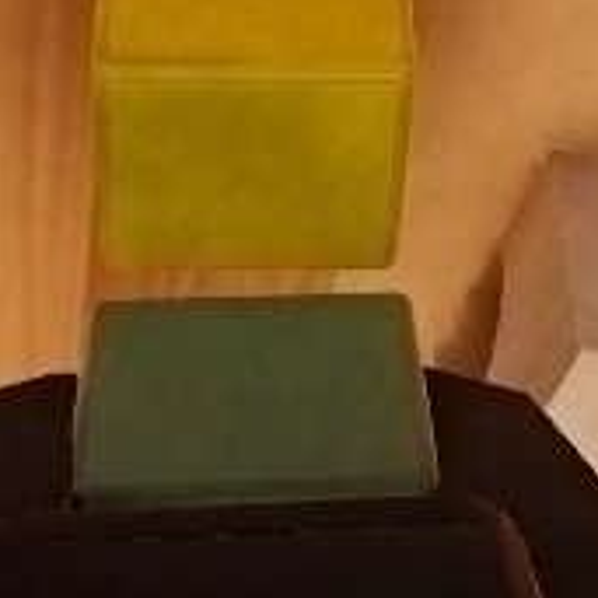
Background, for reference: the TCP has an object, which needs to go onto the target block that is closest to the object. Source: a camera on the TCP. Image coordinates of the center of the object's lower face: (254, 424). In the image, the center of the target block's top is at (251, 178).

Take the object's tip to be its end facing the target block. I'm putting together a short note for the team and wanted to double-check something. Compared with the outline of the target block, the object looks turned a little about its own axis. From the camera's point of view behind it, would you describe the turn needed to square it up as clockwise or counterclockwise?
Clockwise
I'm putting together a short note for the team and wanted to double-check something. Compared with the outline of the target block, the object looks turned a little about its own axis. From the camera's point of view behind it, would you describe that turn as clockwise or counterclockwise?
Counterclockwise
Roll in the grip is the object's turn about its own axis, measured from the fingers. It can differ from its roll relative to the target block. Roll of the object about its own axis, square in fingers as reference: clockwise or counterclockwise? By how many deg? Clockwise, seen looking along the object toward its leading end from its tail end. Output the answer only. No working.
0°
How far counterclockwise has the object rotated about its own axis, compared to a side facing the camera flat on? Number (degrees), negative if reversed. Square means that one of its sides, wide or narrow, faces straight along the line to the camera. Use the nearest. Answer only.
+1
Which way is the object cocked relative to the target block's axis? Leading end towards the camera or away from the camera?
Away
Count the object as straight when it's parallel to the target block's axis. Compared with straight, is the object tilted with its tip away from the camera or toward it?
It's tilted with its tip away from the camera.
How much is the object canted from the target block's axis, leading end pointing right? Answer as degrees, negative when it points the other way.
0
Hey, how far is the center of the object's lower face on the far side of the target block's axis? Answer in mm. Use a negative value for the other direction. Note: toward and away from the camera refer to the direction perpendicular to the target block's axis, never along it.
+12.7
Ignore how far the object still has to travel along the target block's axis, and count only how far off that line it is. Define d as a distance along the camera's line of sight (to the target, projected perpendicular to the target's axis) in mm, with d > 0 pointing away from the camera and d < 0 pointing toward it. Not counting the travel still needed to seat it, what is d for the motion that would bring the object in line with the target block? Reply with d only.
-12.7
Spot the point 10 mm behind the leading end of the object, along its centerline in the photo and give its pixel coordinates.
(254, 493)
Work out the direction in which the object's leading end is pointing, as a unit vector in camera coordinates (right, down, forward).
[-0.07, -0.38, 0.92]
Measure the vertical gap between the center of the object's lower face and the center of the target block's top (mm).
18.1 mm
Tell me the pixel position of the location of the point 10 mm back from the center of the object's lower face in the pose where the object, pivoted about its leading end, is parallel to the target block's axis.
(254, 522)
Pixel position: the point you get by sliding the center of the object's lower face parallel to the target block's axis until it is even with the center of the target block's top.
(254, 266)
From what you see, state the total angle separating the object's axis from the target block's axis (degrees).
20°
